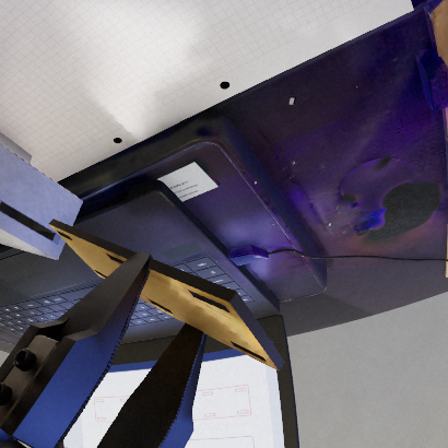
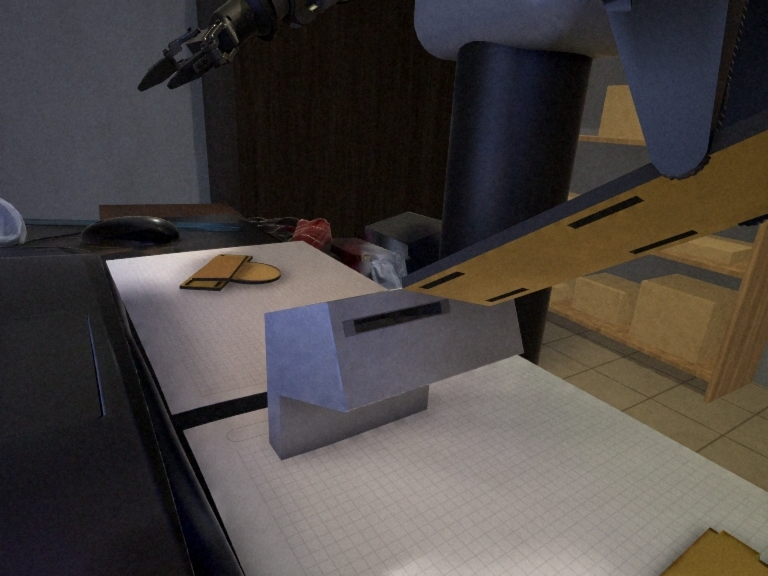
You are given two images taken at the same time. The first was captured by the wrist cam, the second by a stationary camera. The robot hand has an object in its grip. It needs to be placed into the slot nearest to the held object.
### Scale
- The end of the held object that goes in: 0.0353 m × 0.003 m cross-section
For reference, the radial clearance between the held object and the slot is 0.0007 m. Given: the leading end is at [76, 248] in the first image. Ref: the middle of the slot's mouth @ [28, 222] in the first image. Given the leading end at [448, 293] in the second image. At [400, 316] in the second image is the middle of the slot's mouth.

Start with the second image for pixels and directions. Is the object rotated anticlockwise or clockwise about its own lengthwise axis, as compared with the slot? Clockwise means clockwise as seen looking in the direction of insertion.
Clockwise
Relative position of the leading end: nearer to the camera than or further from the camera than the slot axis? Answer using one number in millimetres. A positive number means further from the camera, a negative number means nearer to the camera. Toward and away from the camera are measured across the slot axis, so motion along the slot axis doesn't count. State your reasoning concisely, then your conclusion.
The second image: leading end at [448, 293], slot at [400, 316]
The first image: leading end at [76, 248], slot at [28, 222]
Let g be the gap along the axis, d the offset away from the second image's camera, and s the offset downward in the second image
s ≈ -5.4 mm
In the second image it looks 13.8 mm out along the axis: 0.56 g + 0.83 d + 0.02 s = 13.8
In the first image it looks 22.6 mm out along the axis: 0.55 g - 0.78 d + 0.31 s = 22.6
Solving: g = 34.7 mm, d = -6.7 mm
Answer: -6.7
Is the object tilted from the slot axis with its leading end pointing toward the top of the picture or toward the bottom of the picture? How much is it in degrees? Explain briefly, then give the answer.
Leading end at [448, 293]
50 mm back along its center line: [628, 225]
If it were straight, that would be at [618, 269]
The difference has a component of 45.0 px toward the top of the picture
At about 5.12 px/mm, that's 45.0 / 5.12 = 8.8 mm
Its back end leans asin(8.8 / 50) = 10° that way, so its leading end points toward the bottom of the picture
Answer: Down, 10°
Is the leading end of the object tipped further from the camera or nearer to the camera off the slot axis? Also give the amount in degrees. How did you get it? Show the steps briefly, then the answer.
If it were straight, the object would be seen about 40° from end-on
It's seen about 50° from end-on
Its back end leans 50 - 40 = 10° further from the camera, so its leading end points nearer to the camera
Answer: Nearer, 10°
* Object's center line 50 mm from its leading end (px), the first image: [141, 280]
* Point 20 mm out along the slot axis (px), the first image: [51, 226]
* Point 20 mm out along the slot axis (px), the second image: [436, 313]
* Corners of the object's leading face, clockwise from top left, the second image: [399, 278], [488, 296], [489, 306], [400, 289]
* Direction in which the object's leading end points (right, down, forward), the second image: [-0.62, 0.28, 0.73]
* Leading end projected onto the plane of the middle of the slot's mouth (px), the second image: [382, 302]
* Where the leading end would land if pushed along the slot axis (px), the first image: [32, 238]
